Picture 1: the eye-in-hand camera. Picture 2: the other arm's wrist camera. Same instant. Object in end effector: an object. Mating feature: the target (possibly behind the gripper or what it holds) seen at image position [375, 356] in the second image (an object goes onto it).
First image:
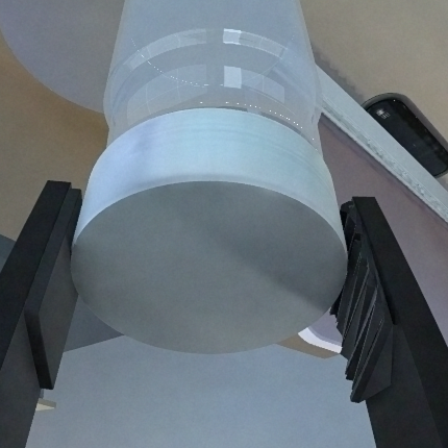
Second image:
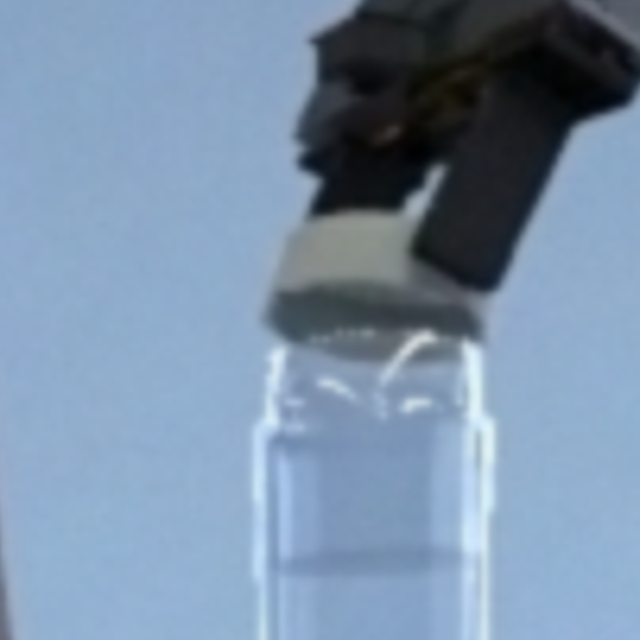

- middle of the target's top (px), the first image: (214,177)
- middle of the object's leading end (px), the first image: (210,210)
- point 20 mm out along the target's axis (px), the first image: (215,237)
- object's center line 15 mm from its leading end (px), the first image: (210,250)
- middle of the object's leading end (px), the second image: (374,325)
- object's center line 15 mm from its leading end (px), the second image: (384,287)
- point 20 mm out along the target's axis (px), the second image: (376,301)
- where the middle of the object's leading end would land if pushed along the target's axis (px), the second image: (374,357)
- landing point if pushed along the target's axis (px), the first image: (210,177)
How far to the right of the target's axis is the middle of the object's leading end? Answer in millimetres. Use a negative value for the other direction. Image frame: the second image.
-0.4
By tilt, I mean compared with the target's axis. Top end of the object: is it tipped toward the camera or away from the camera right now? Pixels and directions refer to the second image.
away
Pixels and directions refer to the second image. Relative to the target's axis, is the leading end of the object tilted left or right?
left
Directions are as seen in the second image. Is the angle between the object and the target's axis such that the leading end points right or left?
left
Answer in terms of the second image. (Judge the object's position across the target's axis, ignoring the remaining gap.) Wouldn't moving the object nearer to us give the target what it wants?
Yes
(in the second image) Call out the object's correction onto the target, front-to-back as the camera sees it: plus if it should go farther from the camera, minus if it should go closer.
-1.2 mm
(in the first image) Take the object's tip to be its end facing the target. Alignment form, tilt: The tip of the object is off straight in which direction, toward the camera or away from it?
The tip is off straight by 14° away from the camera.
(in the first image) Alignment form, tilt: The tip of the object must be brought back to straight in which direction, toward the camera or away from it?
The tip must be brought back 14° toward the camera.
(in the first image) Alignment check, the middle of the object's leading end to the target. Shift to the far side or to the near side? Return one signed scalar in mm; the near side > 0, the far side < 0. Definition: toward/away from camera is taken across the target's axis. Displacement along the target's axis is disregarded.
-0.5
